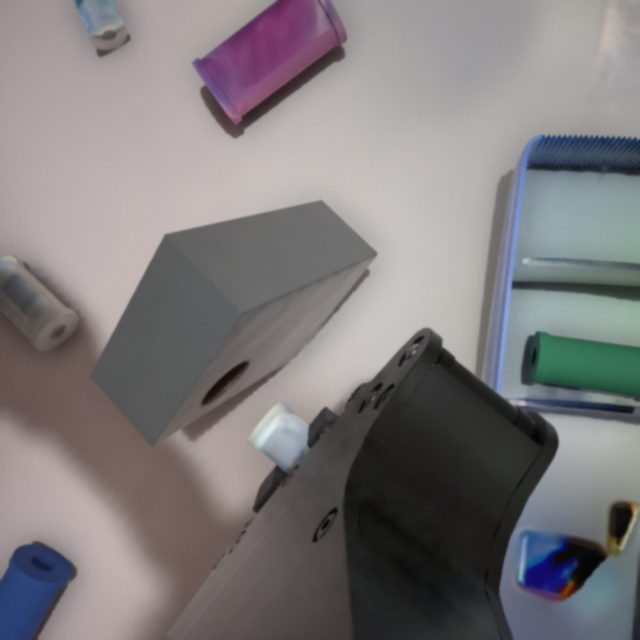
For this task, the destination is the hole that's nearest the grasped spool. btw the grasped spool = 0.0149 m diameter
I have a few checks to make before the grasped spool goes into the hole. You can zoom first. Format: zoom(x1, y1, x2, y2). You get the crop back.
zoom(170, 300, 340, 470)
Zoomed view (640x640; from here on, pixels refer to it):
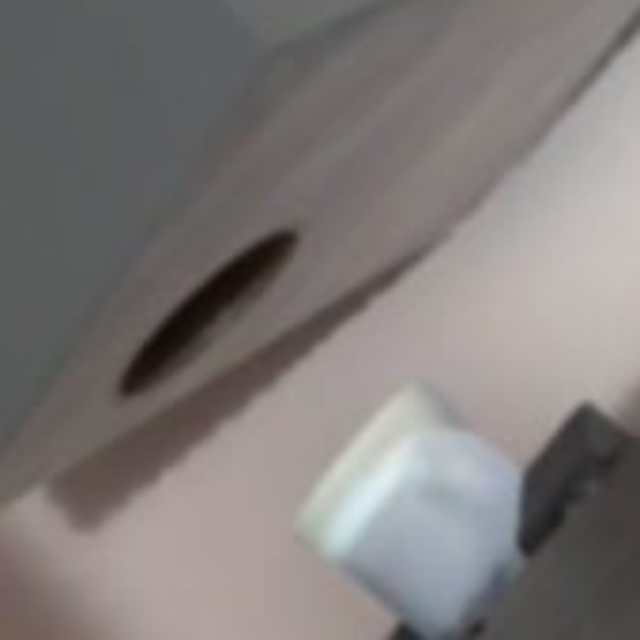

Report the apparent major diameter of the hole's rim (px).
239 px

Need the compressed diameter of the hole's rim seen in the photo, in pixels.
50 px

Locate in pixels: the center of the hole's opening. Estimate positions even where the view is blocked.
[209, 313]

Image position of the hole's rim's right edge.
[296, 232]

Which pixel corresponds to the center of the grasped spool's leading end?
[358, 457]

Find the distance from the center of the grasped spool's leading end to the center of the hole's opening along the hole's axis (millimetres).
15 mm

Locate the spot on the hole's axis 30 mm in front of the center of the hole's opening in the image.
[488, 609]

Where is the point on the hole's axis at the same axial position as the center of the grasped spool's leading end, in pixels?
[349, 461]

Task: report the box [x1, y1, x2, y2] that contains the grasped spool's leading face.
[290, 377, 423, 536]

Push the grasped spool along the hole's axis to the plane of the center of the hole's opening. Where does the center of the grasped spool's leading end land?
[219, 310]

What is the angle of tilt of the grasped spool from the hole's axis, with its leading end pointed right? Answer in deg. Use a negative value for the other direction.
-6

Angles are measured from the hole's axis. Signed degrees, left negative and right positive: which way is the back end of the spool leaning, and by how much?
+6°

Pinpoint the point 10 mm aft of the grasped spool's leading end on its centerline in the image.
[461, 544]

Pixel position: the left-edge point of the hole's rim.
[121, 396]
